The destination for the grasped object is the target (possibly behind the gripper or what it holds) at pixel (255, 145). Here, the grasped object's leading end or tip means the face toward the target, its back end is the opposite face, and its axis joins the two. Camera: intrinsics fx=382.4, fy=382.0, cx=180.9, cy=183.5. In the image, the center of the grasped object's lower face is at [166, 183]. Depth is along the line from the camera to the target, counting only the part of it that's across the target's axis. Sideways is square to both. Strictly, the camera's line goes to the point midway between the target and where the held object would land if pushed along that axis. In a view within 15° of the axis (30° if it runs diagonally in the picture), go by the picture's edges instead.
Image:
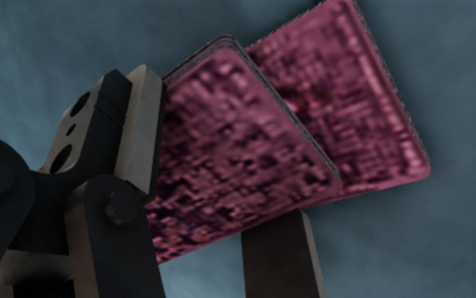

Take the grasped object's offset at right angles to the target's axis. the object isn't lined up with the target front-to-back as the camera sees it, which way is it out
back, away from the camera
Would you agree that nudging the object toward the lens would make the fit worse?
No
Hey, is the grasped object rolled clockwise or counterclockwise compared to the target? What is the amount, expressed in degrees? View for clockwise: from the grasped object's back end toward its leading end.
0 degrees
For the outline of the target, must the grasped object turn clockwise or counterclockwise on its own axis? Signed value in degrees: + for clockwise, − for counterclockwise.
0
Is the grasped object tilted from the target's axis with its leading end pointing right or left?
left
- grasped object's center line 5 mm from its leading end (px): [165, 195]
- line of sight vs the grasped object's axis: 49 degrees
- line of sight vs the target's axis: 34 degrees
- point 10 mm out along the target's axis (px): [245, 159]
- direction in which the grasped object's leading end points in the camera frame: [0.04, -0.75, 0.65]
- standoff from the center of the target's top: 29.3 mm
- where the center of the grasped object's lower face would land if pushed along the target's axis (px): [204, 140]
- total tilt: 27 degrees
